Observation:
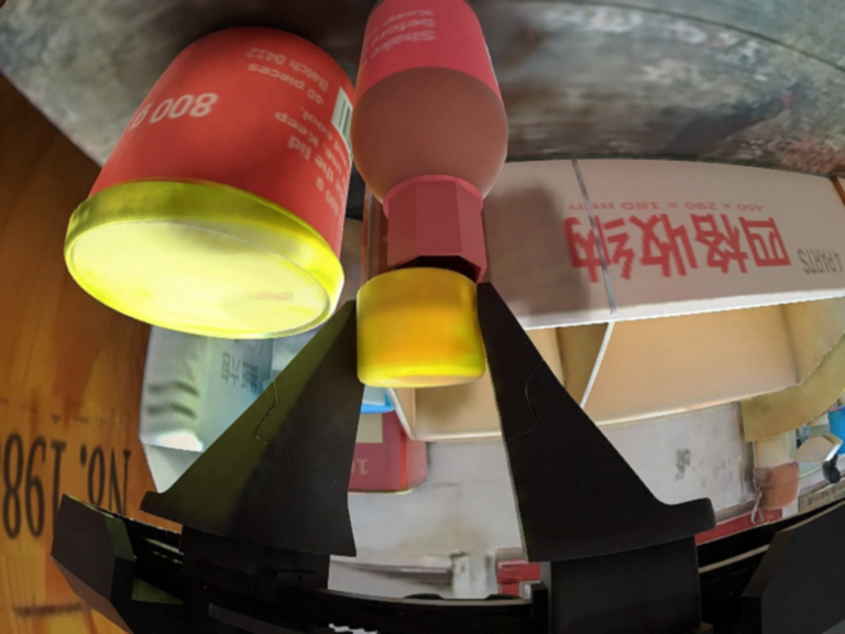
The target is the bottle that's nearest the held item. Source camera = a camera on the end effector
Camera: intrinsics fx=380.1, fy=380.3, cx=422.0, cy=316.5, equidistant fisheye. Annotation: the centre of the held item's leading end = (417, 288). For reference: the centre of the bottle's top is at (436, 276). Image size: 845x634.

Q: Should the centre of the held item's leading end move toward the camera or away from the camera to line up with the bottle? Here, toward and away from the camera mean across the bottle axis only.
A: Toward

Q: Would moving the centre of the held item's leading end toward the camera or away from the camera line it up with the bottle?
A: Toward

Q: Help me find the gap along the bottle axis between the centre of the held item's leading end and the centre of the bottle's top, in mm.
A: 2.4

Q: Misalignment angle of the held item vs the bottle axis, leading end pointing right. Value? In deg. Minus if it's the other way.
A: -0.9

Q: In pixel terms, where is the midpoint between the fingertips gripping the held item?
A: (424, 297)

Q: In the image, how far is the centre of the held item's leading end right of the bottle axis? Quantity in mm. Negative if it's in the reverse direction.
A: -5.4

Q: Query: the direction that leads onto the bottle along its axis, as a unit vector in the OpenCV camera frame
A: [-0.03, -0.94, 0.34]

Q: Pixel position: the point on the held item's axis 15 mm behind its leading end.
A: (420, 340)

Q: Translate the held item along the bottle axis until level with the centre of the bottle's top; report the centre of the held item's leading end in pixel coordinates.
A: (417, 280)

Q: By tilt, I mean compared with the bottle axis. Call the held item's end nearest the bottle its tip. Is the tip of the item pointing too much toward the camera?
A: Yes

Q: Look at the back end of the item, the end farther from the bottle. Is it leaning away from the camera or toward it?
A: Away

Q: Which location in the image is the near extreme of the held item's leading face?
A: (415, 264)

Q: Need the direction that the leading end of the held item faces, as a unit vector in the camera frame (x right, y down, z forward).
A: [-0.05, -0.96, 0.28]

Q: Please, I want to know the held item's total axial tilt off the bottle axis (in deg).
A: 3.6
